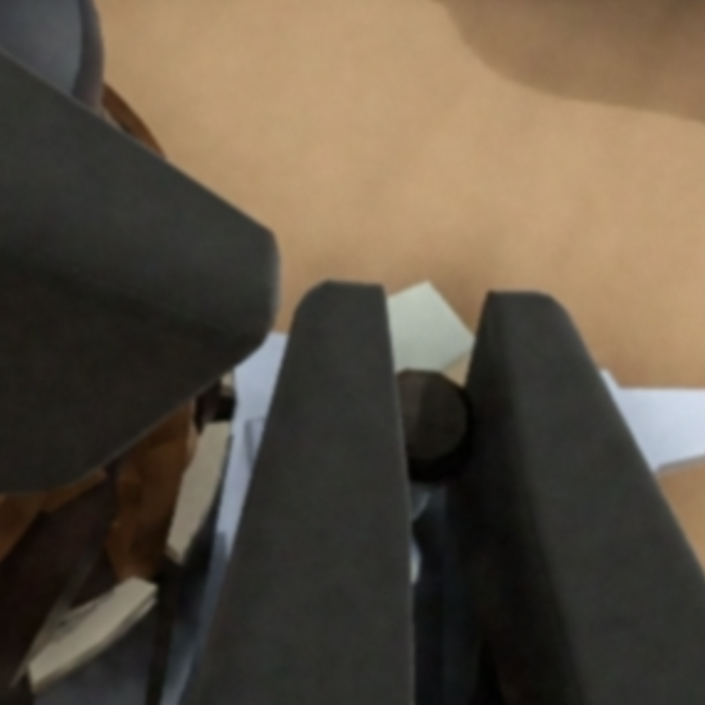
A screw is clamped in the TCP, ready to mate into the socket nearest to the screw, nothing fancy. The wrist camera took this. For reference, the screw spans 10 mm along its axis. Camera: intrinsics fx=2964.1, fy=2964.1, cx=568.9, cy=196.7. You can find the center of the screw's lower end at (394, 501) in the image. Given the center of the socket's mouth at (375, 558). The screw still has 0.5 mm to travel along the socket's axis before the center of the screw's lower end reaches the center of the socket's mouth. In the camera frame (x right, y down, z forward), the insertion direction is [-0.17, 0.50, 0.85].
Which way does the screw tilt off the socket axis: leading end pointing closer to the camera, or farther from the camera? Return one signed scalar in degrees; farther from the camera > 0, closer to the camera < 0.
+2

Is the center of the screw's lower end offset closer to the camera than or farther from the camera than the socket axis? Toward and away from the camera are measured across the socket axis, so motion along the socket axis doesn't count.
Farther

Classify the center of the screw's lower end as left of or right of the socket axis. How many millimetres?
Right, 0.1 mm

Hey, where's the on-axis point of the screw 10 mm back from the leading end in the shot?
(422, 416)

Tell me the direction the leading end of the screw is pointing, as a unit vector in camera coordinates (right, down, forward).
[-0.17, 0.46, 0.87]

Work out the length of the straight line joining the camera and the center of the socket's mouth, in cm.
13.9 cm

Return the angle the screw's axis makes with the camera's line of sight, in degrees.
23°

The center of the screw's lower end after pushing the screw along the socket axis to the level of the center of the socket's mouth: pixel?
(393, 505)
